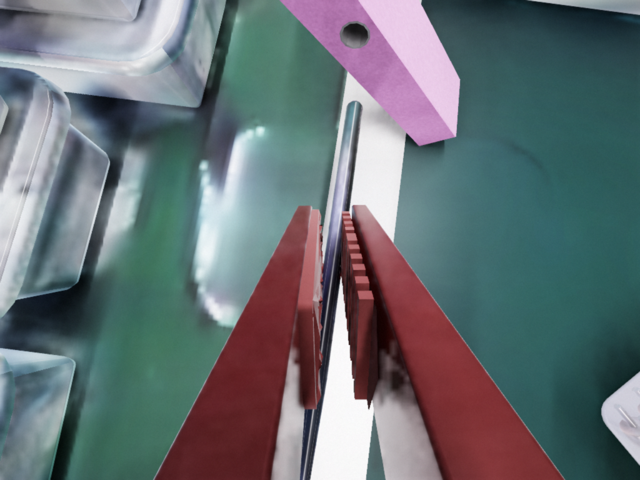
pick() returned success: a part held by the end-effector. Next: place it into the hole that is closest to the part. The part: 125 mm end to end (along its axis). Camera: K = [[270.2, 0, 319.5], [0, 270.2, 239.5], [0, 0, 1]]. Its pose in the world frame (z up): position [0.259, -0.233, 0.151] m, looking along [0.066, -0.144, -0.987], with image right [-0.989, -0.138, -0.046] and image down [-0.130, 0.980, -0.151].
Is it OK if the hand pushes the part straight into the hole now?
Not yet. Swing the part's tail end 4.4° away from the viewer, pivoting on its leading end. Shift the part 3.3 mm to the left and 3.6 mm toward the viewer. Then push it straight in.

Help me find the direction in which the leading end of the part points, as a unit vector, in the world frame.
[-0.01, -1.00, -0.08]

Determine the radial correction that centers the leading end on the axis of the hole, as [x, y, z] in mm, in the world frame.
[3.2, 0.0, 3.6]

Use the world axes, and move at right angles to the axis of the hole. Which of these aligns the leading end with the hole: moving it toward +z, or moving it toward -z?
+z

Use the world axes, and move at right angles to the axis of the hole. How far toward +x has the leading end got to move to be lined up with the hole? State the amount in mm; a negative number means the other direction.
3.2

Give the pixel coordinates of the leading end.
x=355, y=104

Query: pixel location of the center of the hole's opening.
x=354, y=35

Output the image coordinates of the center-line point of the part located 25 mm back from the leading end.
x=346, y=170

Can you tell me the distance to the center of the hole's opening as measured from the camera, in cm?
11.8 cm

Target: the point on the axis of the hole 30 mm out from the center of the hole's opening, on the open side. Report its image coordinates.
x=344, y=114

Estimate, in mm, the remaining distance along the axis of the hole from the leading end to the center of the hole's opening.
23.4 mm

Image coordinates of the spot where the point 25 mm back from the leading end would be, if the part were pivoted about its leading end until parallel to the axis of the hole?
x=346, y=172

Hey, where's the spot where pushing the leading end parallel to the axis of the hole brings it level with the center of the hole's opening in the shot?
x=362, y=45
